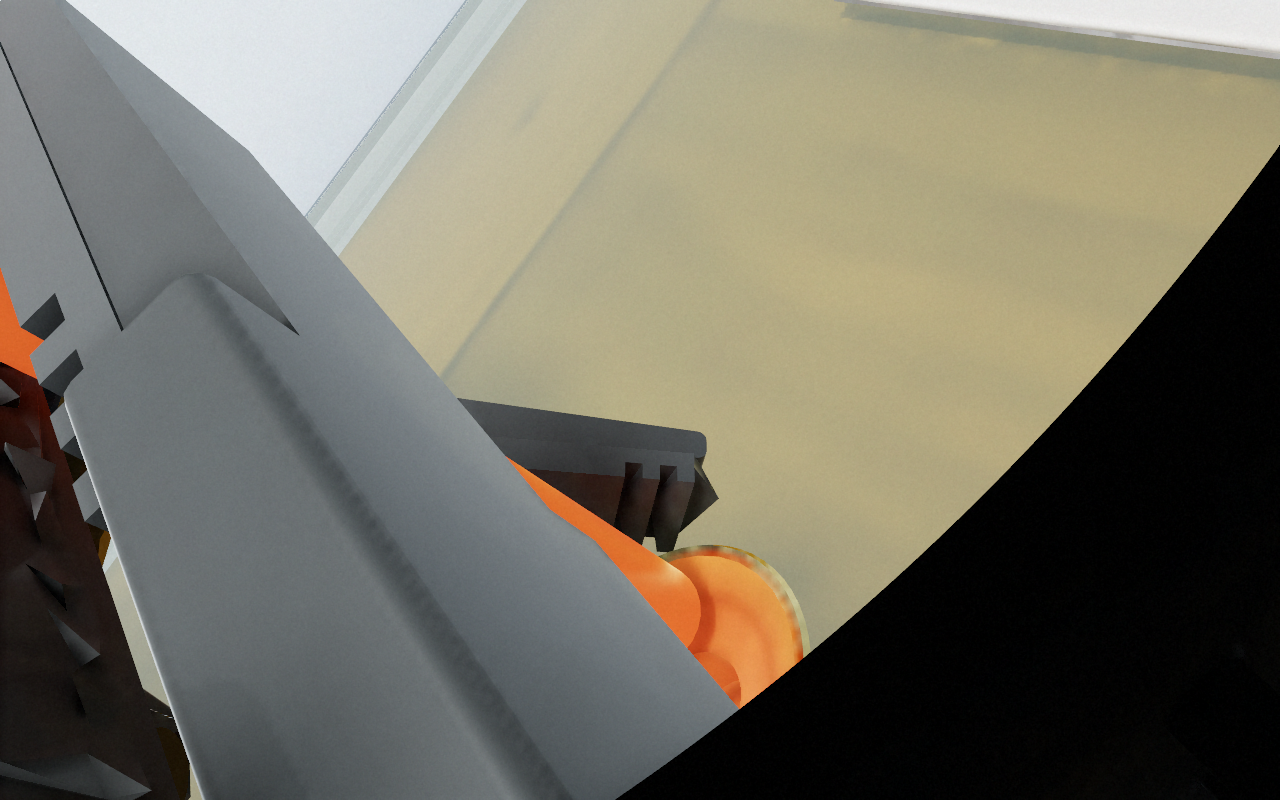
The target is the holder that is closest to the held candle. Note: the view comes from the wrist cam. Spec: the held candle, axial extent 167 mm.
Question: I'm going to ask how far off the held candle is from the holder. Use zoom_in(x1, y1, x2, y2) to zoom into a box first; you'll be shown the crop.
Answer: zoom_in(520, 280, 1040, 800)
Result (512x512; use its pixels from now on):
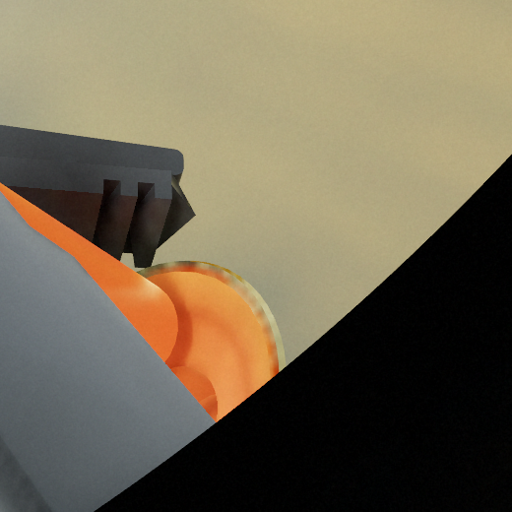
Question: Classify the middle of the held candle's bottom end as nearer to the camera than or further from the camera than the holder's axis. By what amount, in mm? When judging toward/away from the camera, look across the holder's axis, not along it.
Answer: Further, 5 mm
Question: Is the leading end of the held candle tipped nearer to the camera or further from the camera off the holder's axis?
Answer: Further
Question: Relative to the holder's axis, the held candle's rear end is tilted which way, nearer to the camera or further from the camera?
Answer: Nearer
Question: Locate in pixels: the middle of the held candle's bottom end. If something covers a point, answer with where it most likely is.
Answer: (134,332)
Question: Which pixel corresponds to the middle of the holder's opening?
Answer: (145,404)
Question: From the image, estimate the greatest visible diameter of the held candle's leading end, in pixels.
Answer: 103 px
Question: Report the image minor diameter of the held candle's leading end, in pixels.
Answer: 90 px
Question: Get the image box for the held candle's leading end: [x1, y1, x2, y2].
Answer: [89, 282, 181, 383]
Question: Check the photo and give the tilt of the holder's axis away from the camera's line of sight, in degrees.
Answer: 42 degrees
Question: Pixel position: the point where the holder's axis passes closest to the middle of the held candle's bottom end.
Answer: (135,398)
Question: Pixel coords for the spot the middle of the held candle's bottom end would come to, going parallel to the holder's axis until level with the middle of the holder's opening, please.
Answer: (144,338)
